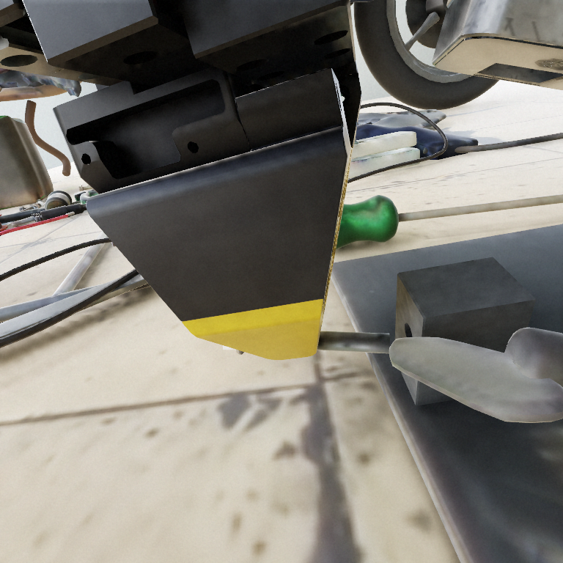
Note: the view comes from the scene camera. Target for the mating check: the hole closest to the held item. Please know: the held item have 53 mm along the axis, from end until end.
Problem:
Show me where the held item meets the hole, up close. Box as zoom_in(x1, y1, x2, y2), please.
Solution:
zoom_in(290, 260, 450, 420)
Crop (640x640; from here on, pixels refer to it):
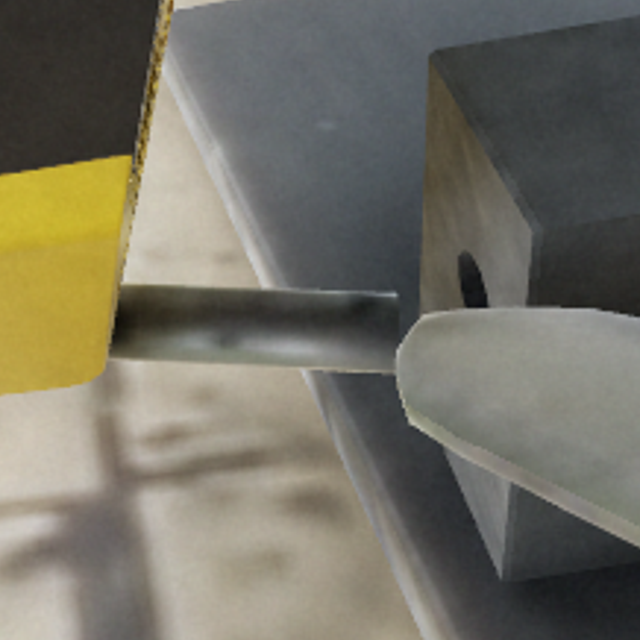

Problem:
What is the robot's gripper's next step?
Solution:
Swing the held item's tail end 12.0° toward the bottom of the picture and 8.8° toward the viewer, pivoting on its leading end. Move the held item 2 mm toward the top of the picture and 2 mm toward the viewer. Then guide it straight in.
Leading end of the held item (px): (396, 333)
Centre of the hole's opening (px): (473, 293)
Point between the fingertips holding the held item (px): (26, 359)
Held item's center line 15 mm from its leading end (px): (199, 324)
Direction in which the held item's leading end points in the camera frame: [0.98, 0.01, -0.20]
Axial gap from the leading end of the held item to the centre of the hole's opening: 6 mm
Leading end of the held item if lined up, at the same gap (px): (396, 306)
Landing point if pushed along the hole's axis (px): (473, 320)
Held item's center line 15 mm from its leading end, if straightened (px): (203, 365)
